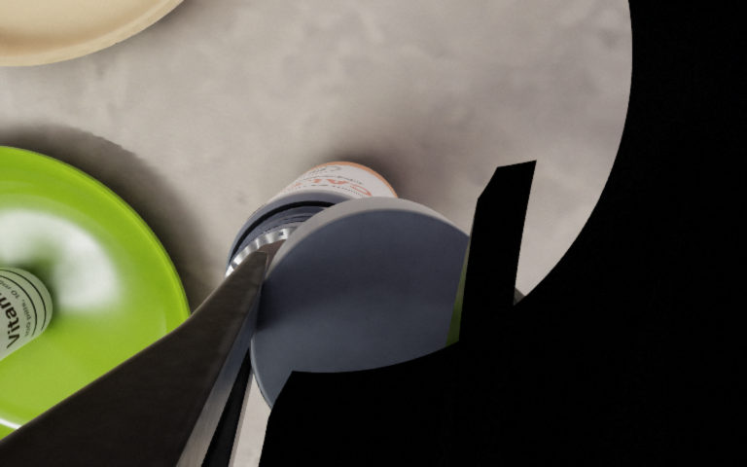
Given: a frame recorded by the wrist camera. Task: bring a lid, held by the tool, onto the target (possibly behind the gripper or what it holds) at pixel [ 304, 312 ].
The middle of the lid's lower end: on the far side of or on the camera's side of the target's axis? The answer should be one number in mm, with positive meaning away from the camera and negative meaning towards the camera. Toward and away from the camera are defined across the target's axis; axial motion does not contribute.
-8.3
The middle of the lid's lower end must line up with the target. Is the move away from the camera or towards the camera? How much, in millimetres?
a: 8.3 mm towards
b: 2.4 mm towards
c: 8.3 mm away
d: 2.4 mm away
c
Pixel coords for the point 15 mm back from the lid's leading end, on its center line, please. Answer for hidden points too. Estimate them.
x=384, y=337
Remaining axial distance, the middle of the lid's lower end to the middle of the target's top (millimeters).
10.4 mm
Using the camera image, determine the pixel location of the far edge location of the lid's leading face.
x=350, y=417
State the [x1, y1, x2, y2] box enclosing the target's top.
[217, 227, 392, 391]
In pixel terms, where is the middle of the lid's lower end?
x=377, y=312
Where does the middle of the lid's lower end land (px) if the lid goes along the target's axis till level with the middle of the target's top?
x=378, y=295
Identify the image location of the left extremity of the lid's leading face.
x=262, y=286
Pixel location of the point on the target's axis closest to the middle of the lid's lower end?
x=297, y=329
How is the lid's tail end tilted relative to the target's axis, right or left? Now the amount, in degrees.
Right, 6 deg
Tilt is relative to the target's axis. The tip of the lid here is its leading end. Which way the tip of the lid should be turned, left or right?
It should be turned to the right.
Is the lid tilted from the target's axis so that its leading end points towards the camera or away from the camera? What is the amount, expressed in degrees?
Away, 5 deg
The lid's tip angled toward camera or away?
away
